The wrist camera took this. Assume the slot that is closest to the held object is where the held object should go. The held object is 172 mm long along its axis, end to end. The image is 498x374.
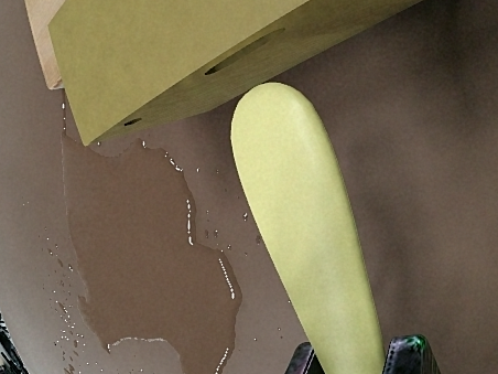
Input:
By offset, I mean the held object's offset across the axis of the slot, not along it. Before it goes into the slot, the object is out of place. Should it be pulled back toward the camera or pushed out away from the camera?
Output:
Pushed out

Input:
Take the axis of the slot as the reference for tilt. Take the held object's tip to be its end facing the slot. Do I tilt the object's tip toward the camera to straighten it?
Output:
Yes.

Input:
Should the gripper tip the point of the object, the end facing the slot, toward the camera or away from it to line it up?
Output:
Toward the camera

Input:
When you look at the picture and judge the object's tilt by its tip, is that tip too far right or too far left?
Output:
The tip is too far right.
